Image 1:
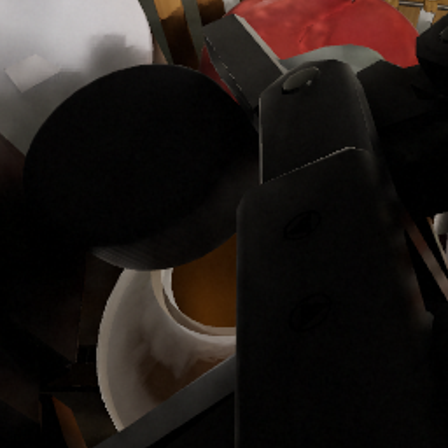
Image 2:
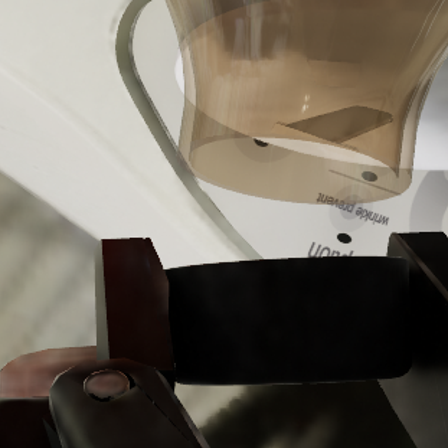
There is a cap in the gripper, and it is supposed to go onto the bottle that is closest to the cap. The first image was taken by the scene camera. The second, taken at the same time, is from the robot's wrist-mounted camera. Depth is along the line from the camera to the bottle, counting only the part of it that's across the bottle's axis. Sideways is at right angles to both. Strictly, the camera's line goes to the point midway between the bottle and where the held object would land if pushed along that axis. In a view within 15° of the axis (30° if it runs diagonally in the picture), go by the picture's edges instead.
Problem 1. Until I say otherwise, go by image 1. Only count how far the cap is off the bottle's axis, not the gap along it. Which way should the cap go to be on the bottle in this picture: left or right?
right
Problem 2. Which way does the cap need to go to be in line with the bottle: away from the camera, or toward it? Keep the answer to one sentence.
It needs to go toward the camera.
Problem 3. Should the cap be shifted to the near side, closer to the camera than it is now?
Yes
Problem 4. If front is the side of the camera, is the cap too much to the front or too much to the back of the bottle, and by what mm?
Too much to the back, 14 mm.
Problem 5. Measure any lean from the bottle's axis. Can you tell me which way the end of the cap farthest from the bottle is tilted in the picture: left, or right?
Left
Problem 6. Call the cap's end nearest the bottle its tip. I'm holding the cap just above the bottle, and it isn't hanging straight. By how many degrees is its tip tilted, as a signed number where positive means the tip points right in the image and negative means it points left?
12.5°
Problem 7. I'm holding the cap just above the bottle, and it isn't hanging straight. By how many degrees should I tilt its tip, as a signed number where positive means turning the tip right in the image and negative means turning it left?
-12.5°
